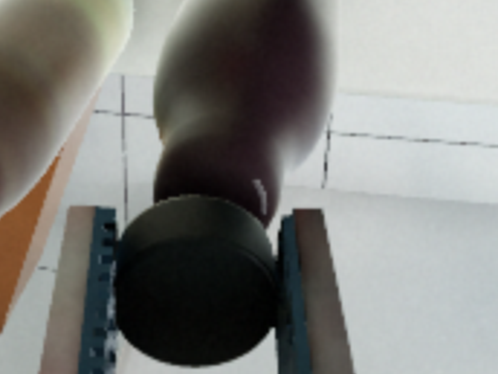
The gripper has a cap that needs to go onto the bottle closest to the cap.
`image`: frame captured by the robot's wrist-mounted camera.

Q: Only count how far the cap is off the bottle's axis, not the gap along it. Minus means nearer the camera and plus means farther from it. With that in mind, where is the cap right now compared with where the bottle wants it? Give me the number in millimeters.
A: +7 mm
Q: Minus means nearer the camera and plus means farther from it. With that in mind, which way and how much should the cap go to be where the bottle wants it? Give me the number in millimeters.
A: -7 mm
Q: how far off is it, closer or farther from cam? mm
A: farther, 7 mm
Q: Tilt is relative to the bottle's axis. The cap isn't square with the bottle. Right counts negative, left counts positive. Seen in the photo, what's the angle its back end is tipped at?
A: -9°
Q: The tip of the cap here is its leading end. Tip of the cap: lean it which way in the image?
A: Right
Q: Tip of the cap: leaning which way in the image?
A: Left
